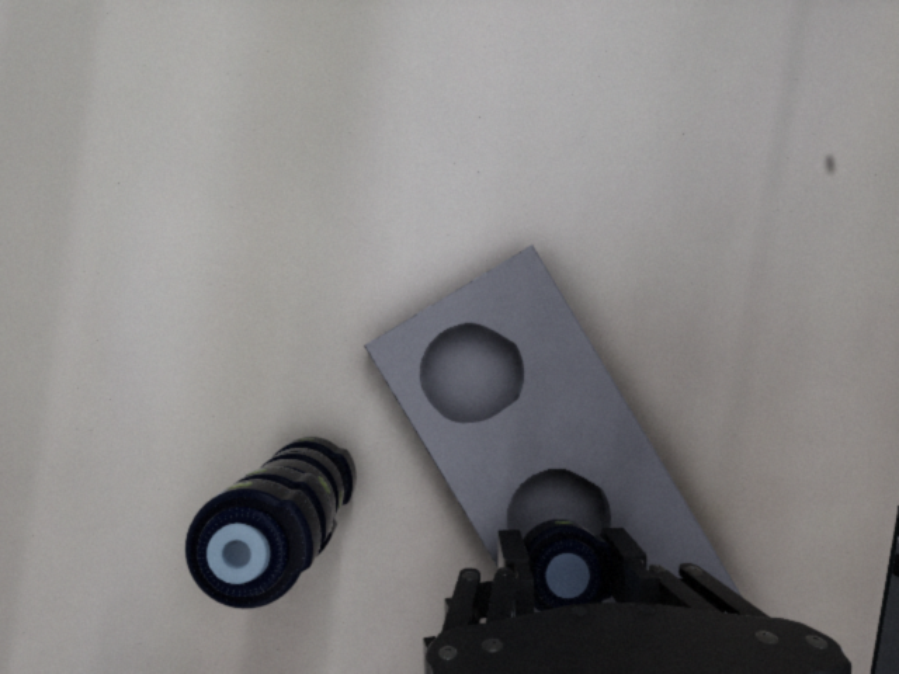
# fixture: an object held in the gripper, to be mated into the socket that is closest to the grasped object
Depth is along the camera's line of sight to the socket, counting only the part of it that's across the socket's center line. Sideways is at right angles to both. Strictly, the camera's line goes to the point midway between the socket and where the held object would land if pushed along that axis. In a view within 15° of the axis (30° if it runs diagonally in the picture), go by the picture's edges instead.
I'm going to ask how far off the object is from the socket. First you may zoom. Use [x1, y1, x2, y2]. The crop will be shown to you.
[420, 394, 700, 674]
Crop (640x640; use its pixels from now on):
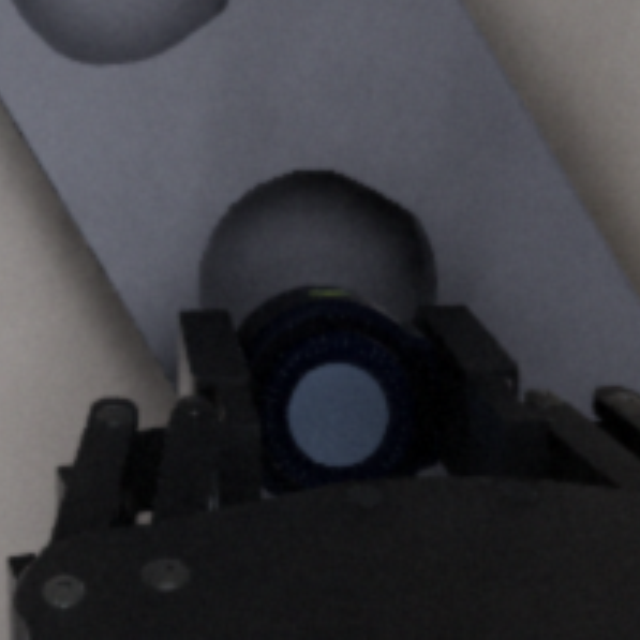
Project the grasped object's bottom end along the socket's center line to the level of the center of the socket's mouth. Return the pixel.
[316, 367]
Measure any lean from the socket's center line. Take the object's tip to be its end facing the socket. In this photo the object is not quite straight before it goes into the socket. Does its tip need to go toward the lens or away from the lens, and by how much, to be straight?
Toward the lens, 4°
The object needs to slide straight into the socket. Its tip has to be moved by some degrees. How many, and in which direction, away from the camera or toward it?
4 degrees, toward the camera.
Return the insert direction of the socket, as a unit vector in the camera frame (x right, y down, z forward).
[0.00, -0.01, 1.00]
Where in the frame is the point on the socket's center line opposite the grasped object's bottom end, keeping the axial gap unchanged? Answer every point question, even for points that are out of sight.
[327, 299]
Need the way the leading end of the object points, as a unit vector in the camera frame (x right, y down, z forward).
[-0.02, 0.07, 1.00]
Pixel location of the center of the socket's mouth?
[318, 283]
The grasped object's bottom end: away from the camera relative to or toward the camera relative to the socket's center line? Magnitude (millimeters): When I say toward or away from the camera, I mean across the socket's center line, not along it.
Away, 11 mm
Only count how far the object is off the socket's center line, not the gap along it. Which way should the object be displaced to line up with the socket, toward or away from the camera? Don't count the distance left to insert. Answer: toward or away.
toward
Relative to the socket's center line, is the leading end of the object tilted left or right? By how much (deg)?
Left, 3°
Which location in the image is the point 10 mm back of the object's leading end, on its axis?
[341, 409]
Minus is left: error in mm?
-6 mm
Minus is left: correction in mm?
6 mm
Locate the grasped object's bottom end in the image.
[325, 385]
